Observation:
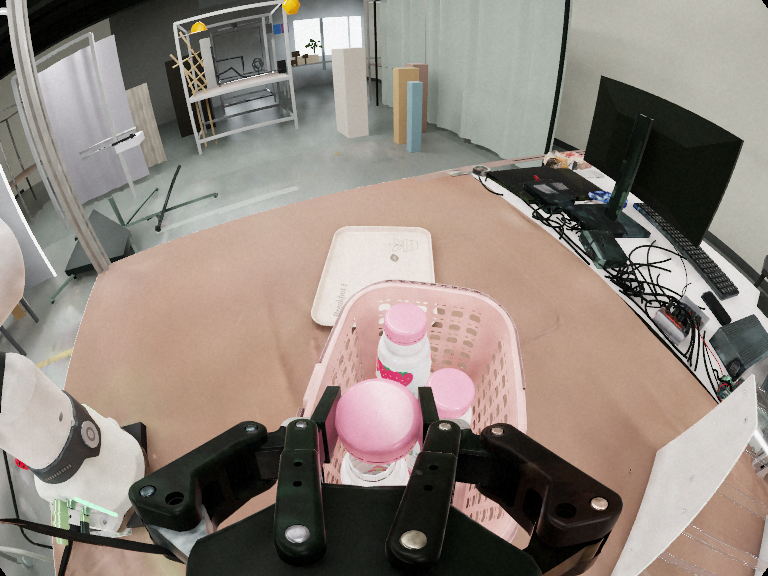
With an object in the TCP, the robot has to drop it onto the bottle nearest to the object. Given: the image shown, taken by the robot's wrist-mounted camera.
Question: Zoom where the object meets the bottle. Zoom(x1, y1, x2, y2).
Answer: zoom(330, 370, 500, 540)
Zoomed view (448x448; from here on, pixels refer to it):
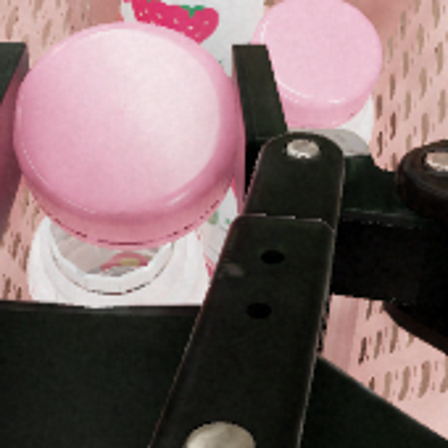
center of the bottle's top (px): (109, 221)
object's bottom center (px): (129, 149)
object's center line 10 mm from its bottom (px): (126, 128)
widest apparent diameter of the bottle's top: 131 px
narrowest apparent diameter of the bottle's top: 117 px
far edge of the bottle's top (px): (101, 163)
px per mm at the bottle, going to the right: 3.8
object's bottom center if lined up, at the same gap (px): (89, 107)
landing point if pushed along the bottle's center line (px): (138, 252)
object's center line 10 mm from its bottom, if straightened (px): (127, 128)
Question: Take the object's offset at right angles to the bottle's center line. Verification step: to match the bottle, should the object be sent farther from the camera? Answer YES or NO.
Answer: YES
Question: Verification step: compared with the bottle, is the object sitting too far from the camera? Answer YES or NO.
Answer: NO
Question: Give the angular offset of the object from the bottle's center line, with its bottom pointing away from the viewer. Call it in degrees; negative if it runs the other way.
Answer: -1
